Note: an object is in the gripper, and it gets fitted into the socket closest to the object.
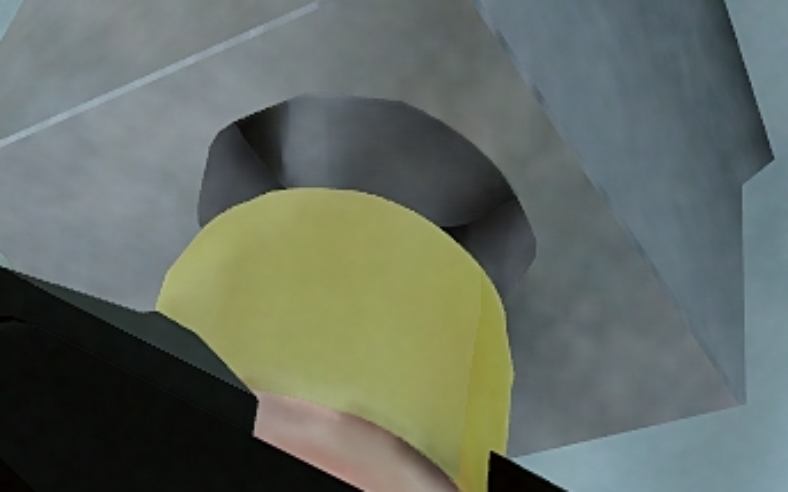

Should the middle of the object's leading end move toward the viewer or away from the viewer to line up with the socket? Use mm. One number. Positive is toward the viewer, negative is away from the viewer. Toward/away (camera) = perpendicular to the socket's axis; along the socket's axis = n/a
0.4
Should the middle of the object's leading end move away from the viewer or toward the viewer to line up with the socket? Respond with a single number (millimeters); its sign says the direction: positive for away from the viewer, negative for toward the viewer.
-0.4
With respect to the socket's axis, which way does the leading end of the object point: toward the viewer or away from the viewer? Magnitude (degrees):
1° away
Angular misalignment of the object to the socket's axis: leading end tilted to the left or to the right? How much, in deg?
0°
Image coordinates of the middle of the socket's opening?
(362, 222)
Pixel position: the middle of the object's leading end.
(345, 290)
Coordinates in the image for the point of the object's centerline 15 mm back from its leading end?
(320, 389)
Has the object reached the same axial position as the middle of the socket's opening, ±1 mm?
No
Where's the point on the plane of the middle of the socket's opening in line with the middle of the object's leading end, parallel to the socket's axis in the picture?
(360, 225)
